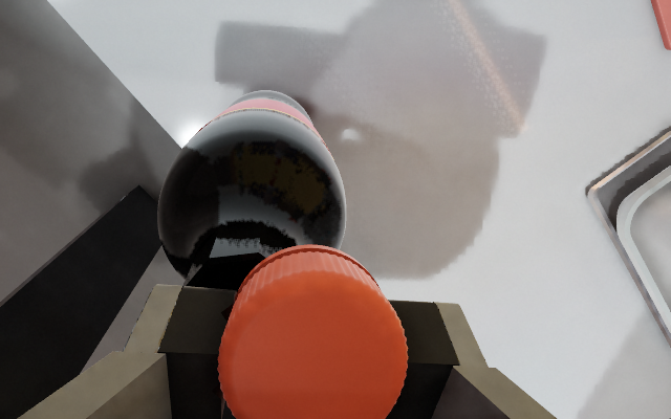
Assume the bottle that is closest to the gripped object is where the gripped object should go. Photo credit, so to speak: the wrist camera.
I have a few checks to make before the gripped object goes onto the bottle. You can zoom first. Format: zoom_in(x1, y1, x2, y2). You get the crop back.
zoom_in(130, 49, 500, 419)
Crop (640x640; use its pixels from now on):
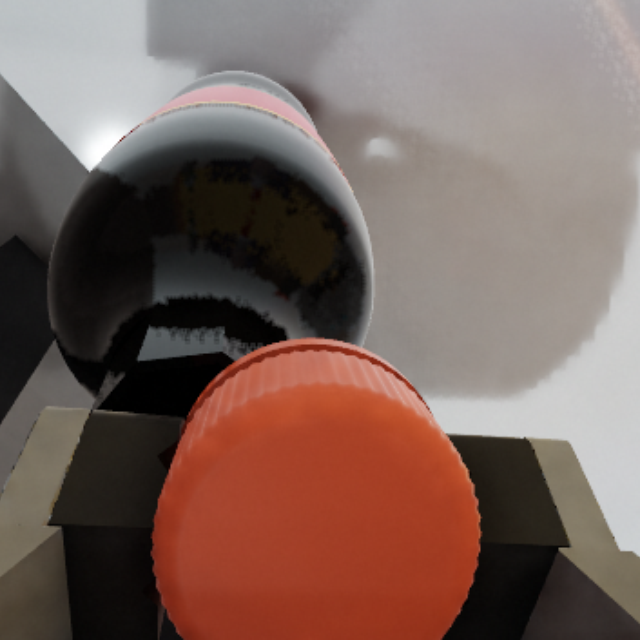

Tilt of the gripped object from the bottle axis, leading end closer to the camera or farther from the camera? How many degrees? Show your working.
If it were straight, the gripped object would be seen about 34° from end-on
It's seen about 20° from end-on
Its tail end leans 34 - 20 = 14° closer to the camera, so its leading end points farther from the camera
Answer: 14 deg farther

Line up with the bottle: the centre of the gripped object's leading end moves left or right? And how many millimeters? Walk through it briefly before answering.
Leading end at [309, 467], bottle at [194, 444]
Gap along the axis ≈ 5.0 mm
Pushed straight on, it lands at [306, 443]
Its miss has a component of 112.2 px right
Scale that way ≈ 8.35 px/mm
Offset = 112.2 / 8.35 = 13.4 mm
Answer: 13.4 mm left

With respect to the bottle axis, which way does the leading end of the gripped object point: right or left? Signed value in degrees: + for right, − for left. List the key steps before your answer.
Leading end at [309, 467]
20 mm back along its center line: [320, 545]
If it were straight, that would be at [325, 595]
The difference has a component of 6.1 px left
At about 11.2 px/mm, that's 6.1 / 11.2 = 0.5 mm
Its tail end leans asin(0.5 / 20) = 1° that way, so its leading end points right
Answer: 1
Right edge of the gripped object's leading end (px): [438, 465]
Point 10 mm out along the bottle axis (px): [187, 496]
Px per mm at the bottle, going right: 8.5
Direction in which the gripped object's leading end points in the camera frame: [-0.11, -0.08, 0.99]
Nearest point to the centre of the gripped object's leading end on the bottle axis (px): [191, 469]
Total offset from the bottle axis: 13.4 mm
